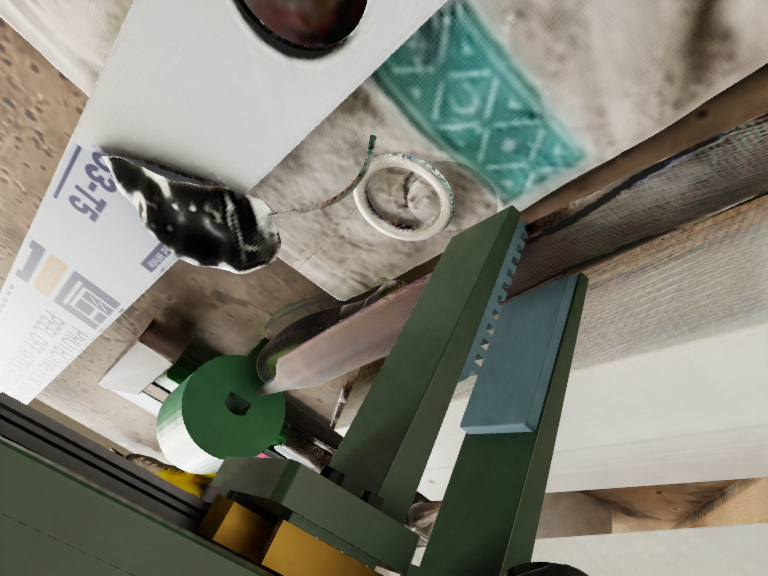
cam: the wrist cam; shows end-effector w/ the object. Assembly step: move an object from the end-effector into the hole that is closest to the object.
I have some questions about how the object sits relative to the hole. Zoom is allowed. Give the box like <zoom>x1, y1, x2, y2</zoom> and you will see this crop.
<zoom>190, 360, 290, 460</zoom>
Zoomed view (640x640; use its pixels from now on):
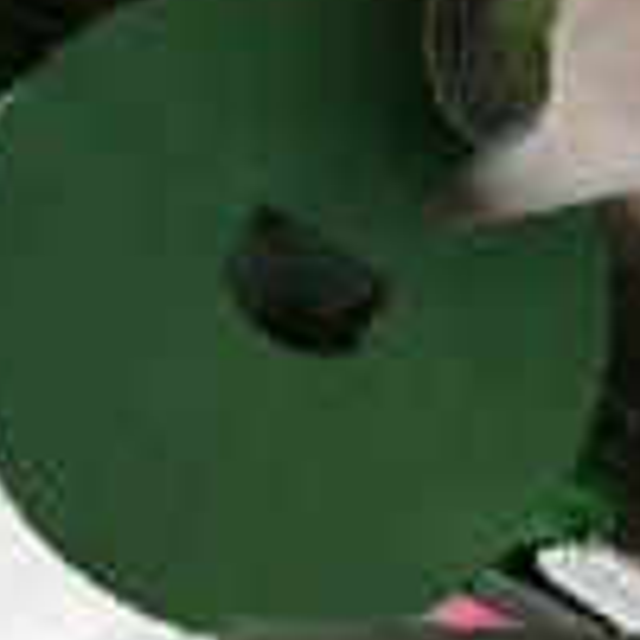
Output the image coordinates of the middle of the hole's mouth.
(300, 290)
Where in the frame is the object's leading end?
(431, 215)
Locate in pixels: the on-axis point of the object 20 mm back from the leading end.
(527, 172)
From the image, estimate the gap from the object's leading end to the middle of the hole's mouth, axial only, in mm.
18 mm
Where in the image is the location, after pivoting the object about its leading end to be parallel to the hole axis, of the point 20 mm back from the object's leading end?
(533, 152)
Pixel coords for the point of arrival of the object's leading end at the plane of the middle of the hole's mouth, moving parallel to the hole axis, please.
(347, 268)
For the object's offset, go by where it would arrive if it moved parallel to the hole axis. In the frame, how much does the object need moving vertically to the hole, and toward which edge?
3 mm, toward the bottom edge
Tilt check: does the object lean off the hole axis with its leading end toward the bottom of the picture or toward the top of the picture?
up
